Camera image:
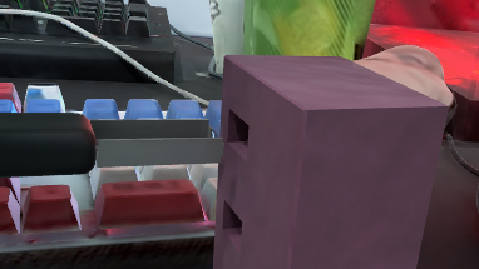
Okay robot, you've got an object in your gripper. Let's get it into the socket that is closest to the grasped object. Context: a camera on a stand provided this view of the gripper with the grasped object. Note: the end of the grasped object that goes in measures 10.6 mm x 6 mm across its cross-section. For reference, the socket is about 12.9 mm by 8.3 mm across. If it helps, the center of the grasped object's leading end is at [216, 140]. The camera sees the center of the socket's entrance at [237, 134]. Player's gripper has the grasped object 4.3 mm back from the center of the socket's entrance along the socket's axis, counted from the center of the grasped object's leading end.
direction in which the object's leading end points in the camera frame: [0.89, -0.06, 0.45]
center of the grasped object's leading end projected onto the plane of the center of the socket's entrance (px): [234, 139]

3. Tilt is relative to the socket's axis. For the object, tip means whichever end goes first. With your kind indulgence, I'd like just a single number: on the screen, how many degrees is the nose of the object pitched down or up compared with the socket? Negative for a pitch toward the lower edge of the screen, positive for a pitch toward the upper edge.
-2°

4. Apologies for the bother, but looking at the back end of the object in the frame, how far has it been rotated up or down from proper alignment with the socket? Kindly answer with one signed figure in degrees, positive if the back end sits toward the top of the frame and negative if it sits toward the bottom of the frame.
+2°
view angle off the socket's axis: 70°

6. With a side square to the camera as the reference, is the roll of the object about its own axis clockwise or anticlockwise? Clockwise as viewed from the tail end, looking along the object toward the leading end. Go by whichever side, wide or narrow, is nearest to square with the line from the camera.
clockwise
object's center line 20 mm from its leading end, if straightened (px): [125, 144]
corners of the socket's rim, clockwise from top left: [229, 108], [249, 125], [246, 162], [227, 142]

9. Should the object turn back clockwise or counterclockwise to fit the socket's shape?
counterclockwise

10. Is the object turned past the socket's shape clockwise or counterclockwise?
clockwise

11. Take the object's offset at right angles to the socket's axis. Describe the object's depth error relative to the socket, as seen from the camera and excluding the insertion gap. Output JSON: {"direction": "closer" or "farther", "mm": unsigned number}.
{"direction": "farther", "mm": 2.2}

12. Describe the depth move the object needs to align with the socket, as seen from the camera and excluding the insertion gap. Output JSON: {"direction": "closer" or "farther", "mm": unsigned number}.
{"direction": "closer", "mm": 2.2}

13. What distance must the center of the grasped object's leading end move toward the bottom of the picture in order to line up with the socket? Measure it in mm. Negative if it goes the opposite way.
-1.1

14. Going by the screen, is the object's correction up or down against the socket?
The correction is up on the screen.
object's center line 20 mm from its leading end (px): [125, 142]
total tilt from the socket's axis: 2°
